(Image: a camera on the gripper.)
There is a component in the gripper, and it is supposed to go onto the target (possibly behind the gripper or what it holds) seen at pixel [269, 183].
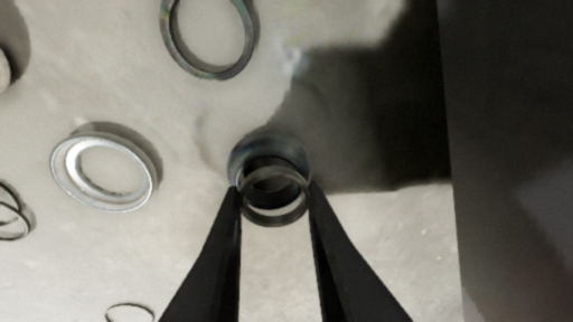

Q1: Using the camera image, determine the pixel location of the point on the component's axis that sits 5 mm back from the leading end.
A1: (274, 201)

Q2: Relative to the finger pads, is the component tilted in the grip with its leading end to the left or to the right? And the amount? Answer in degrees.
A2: 0 deg

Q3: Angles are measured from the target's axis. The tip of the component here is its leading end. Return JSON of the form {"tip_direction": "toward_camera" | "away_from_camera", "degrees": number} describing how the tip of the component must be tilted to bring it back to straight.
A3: {"tip_direction": "away_from_camera", "degrees": 4}

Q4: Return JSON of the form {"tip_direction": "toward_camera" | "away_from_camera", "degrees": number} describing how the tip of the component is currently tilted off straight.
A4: {"tip_direction": "toward_camera", "degrees": 4}

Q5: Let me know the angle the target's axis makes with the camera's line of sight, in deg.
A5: 34

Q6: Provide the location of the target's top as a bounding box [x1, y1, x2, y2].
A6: [233, 151, 304, 211]

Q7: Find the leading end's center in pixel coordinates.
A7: (274, 194)

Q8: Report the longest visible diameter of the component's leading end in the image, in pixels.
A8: 70

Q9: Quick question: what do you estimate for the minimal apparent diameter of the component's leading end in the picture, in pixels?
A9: 53

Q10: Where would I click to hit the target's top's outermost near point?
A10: (268, 151)

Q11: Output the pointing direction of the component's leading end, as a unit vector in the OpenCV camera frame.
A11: [-0.09, -0.52, 0.85]

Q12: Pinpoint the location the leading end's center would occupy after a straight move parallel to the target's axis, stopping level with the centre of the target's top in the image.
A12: (273, 189)

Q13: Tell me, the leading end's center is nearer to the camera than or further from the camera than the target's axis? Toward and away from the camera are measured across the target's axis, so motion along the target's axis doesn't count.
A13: further

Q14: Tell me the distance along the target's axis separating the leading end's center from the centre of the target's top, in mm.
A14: 4.7

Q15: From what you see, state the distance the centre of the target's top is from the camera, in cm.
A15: 10.9 cm

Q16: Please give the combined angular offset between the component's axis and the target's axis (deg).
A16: 4
